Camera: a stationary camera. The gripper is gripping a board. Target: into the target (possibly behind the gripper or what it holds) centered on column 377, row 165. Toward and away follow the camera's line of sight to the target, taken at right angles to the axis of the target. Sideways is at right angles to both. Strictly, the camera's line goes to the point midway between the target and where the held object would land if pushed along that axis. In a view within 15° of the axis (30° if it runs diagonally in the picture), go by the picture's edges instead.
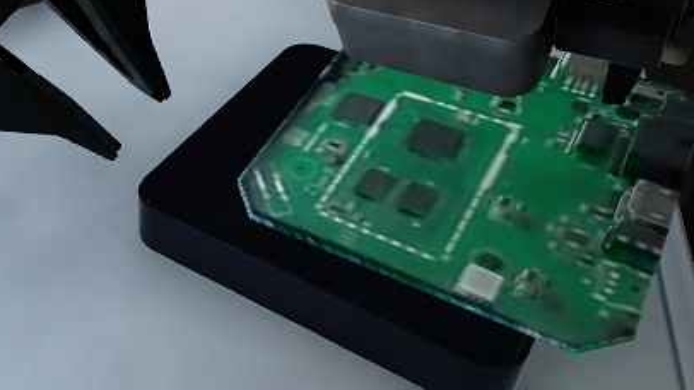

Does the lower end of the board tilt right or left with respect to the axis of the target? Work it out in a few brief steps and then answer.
Lower end at (465, 150)
10 mm back along its center line: (469, 125)
If it were straight, that would be at (473, 122)
The difference has a component of 3.3 px left
At about 3.83 px/mm, that's 3.3 / 3.83 = 0.9 mm
Its top leans asin(0.9 / 10) = 5° that way, so its lower end points right
Final answer: Right
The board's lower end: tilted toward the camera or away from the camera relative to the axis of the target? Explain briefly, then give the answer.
If it were straight, the board would be seen about 54° from end-on
It's seen about 47° from end-on
Its top leans 54 - 47 = 7° toward the camera, so its lower end points away from the camera
Final answer: Away
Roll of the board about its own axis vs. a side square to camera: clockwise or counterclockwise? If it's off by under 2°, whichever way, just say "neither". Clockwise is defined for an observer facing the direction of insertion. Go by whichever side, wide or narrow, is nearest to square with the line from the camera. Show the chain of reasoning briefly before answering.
Across its lower end, its midline runs from (303, 99) to (671, 215)
Square to the camera, that would run from (289, 123) to (674, 183)
So it's rolled about 14° clockwise
Final answer: Clockwise
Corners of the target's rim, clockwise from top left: (129, 195), (298, 40), (606, 138), (512, 378)
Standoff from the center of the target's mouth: 11.1 mm
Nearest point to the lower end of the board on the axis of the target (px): (383, 136)
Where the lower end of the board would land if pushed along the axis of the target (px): (458, 180)
